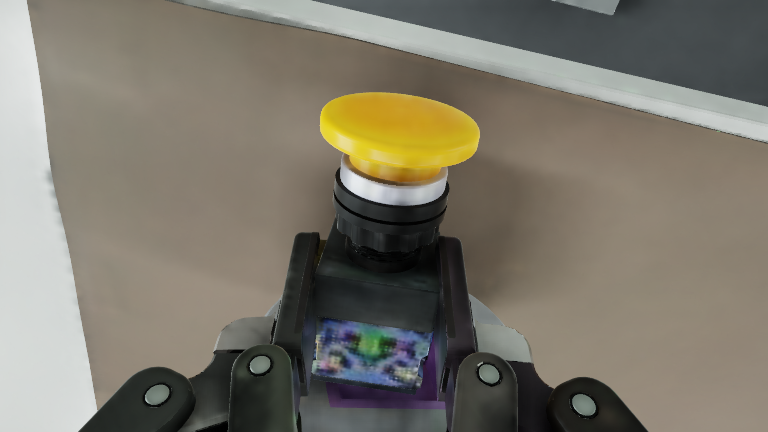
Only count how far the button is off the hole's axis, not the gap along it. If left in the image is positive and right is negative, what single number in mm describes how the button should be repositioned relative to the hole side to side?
-8 mm
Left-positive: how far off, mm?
8 mm
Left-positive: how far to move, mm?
-8 mm
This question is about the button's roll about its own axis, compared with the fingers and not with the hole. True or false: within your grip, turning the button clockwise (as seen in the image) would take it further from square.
True
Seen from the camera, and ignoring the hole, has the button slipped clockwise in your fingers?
Yes
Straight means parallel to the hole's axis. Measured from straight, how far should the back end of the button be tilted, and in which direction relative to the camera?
5°, toward the camera
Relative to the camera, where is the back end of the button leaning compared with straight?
Away from the camera
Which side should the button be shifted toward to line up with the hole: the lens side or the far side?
the far side
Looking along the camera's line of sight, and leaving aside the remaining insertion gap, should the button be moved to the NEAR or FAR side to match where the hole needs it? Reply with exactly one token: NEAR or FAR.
FAR
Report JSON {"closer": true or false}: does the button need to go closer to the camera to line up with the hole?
{"closer": false}
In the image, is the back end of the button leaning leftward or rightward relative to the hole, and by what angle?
Leftward, 3°
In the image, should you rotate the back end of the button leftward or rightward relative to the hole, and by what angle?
Rightward, 3°
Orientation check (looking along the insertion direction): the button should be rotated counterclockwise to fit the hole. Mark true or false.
True
